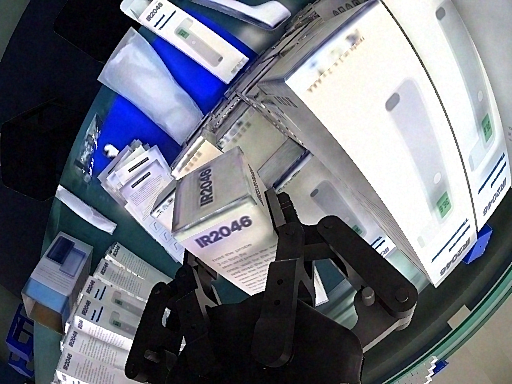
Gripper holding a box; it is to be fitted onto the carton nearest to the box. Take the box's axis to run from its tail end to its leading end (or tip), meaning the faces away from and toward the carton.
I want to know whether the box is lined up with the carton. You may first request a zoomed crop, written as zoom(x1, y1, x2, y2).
zoom(80, 40, 390, 350)
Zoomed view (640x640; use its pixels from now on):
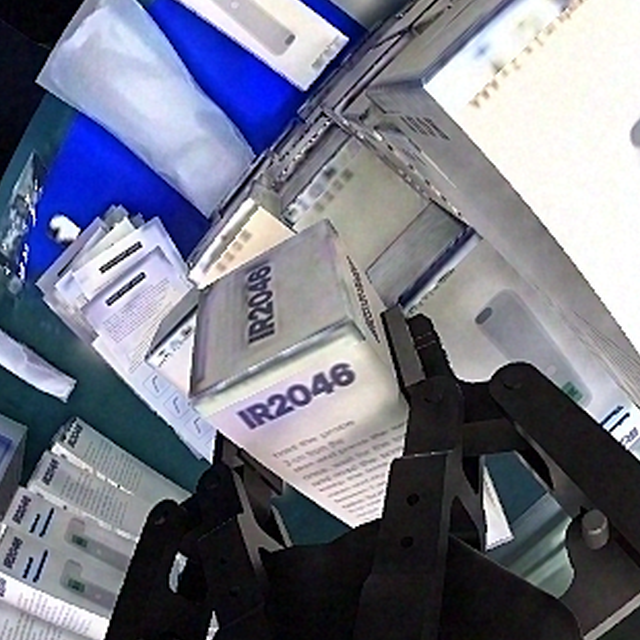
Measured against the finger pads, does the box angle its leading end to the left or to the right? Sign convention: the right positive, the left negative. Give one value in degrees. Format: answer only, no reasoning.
-1
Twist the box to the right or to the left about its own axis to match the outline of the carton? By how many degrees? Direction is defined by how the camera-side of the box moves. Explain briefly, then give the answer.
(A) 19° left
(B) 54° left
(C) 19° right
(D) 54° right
Across its leading end, its midline runs from (328, 423) to (429, 376)
Matched to the carton, that would run from (339, 430) to (420, 367)
So it's rolled about 19° to the right
Answer: A
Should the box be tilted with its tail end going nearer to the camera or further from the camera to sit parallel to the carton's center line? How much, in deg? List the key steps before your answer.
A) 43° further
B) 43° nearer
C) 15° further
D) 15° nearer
If it were straight, the box would be seen about 36° from end-on
It's seen about 51° from end-on
Its tail end leans 51 - 36 = 15° further from the camera, so its leading end points nearer to the camera
Answer: D
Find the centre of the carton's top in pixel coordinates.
(359, 344)
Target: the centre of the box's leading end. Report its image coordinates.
(378, 400)
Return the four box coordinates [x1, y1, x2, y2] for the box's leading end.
[197, 215, 484, 496]
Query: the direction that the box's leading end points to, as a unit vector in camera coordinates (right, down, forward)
[-0.18, -0.64, 0.75]
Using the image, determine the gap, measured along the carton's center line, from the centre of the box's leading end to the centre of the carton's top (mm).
45.2
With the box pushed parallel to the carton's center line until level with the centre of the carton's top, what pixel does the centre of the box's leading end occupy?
(361, 348)
